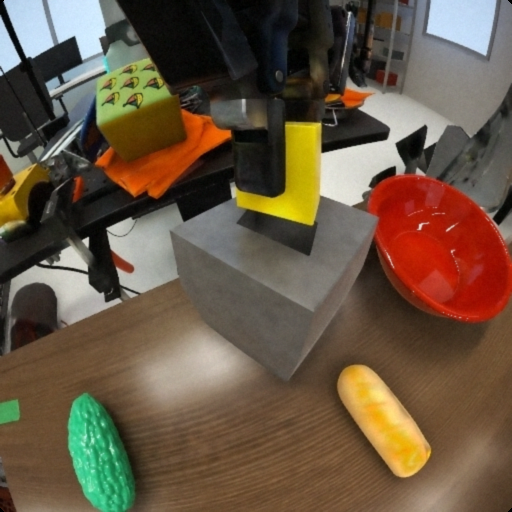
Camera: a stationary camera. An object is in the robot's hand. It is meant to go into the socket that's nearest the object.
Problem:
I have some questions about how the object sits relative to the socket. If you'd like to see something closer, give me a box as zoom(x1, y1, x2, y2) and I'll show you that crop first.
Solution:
zoom(210, 160, 380, 330)
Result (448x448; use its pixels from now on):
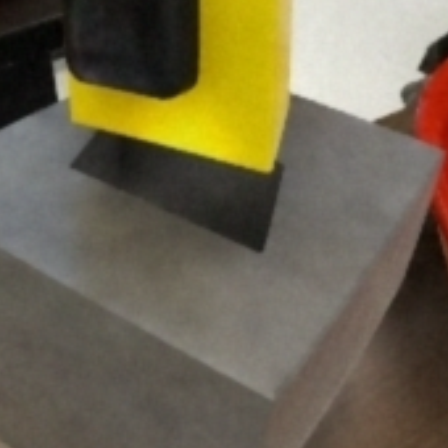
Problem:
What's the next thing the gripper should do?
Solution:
Swing the object's back end 6° right and 4° towards the camera, pivoting on its leading end. Then slide it straight in.
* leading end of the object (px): (182, 114)
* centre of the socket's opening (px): (180, 165)
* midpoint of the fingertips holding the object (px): (183, 58)
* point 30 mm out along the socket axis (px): (193, 11)
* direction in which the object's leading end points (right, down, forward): [0.06, 0.83, 0.55]
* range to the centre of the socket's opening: 12.3 cm
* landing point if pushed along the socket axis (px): (178, 164)
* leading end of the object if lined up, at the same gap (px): (184, 114)
